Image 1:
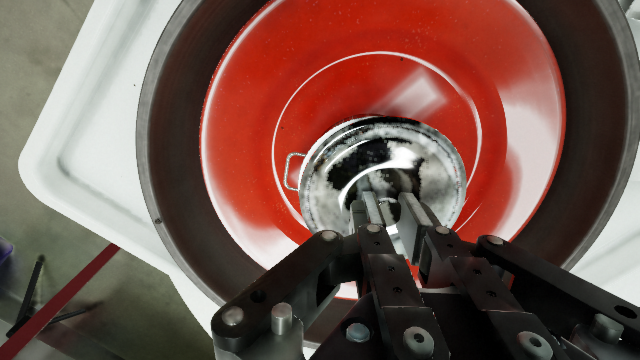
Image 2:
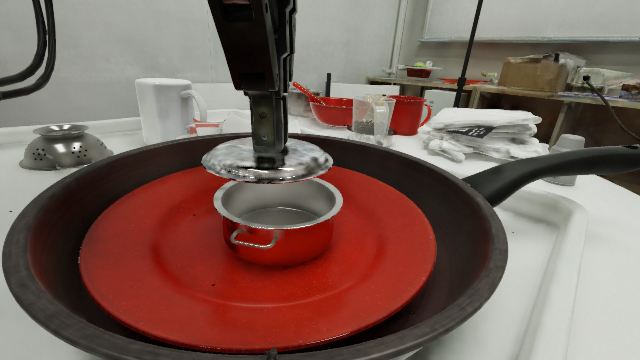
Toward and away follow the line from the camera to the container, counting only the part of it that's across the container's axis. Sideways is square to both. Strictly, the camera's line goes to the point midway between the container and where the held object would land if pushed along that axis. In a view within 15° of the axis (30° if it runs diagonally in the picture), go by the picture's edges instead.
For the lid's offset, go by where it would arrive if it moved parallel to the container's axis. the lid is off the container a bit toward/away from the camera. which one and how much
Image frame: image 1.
toward, 7.4 mm

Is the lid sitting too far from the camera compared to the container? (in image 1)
No

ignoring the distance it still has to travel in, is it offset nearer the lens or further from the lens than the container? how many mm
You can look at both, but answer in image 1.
nearer the lens, 7.4 mm

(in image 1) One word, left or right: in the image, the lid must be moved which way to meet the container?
left
